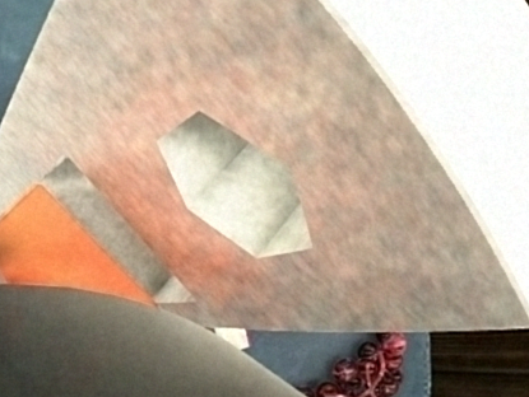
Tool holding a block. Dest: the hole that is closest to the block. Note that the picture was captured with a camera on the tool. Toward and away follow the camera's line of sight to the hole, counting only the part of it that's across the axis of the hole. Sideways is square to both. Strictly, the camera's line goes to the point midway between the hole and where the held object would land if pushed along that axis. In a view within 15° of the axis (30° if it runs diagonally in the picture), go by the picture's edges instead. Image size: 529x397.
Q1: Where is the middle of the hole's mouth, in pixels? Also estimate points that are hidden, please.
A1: [111, 237]

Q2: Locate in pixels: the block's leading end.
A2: [101, 246]

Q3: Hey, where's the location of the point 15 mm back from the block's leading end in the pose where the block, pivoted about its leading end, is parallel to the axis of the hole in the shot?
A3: [68, 278]

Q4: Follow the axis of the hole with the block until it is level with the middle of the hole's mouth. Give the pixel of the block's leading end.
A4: [114, 233]

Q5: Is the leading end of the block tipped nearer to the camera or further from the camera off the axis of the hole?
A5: nearer

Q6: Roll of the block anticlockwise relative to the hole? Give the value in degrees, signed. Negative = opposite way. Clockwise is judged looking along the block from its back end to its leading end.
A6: -3

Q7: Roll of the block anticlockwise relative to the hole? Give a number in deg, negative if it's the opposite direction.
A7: -3

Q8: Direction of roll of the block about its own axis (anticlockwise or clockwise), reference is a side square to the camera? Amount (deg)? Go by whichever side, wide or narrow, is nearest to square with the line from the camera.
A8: clockwise, 11°

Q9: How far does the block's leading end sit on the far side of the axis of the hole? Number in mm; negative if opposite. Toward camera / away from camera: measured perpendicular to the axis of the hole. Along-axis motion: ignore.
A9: -4.6

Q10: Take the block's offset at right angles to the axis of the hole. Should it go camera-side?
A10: No.

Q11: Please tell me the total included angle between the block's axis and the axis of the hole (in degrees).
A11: 14°
